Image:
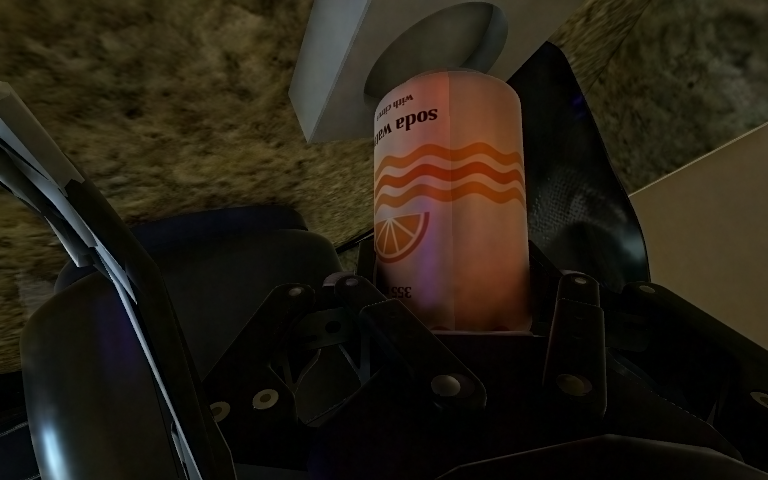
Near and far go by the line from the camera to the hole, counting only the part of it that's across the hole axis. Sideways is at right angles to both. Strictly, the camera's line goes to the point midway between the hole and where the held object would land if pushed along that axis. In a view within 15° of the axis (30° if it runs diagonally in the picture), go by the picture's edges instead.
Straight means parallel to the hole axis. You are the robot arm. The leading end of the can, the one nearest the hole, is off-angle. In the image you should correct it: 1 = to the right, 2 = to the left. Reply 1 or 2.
2
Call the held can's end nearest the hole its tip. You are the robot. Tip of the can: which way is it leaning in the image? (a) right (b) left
a
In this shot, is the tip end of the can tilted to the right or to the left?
It's tilted to the right.
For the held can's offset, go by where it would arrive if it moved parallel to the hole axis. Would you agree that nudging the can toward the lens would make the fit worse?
No
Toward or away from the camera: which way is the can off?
Away from the camera
